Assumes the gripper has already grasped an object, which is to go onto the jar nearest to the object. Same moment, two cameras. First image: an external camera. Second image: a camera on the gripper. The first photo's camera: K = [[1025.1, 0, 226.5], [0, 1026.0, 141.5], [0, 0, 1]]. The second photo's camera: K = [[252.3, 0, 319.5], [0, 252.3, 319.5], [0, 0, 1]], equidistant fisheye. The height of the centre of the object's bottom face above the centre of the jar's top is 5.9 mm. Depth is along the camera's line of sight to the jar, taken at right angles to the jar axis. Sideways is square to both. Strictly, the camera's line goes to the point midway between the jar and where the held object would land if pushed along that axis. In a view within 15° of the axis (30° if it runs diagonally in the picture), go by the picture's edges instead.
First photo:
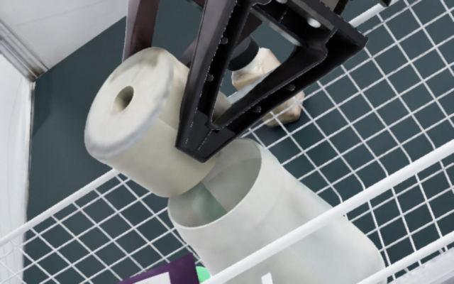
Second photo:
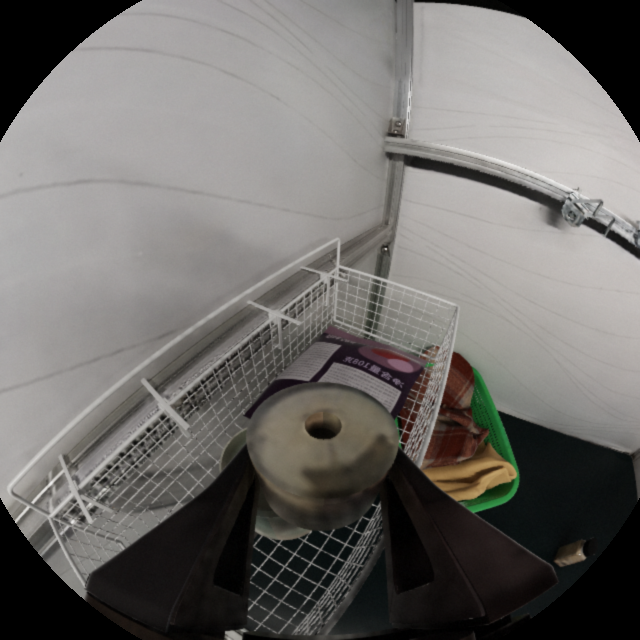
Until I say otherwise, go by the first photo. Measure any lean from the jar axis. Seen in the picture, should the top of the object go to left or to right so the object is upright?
right

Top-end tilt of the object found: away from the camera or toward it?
The top end is tilted 2° toward the camera.

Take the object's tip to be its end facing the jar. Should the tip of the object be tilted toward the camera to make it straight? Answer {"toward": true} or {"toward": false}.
{"toward": true}

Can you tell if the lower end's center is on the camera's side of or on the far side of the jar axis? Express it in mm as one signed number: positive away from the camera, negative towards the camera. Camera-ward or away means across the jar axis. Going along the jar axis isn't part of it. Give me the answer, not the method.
25.7
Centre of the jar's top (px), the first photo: (214, 181)
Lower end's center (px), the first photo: (187, 142)
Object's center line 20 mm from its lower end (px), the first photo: (152, 119)
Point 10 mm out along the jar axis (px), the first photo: (199, 166)
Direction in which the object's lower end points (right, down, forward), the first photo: [0.67, 0.47, 0.57]
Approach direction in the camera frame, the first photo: [0.55, 0.63, 0.54]
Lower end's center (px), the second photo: (320, 477)
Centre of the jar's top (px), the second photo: (266, 464)
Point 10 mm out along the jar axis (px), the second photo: (263, 456)
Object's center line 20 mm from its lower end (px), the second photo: (321, 452)
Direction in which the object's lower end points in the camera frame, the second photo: [-0.02, 0.90, 0.43]
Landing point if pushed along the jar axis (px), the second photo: (320, 481)
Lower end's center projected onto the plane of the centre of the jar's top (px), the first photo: (195, 151)
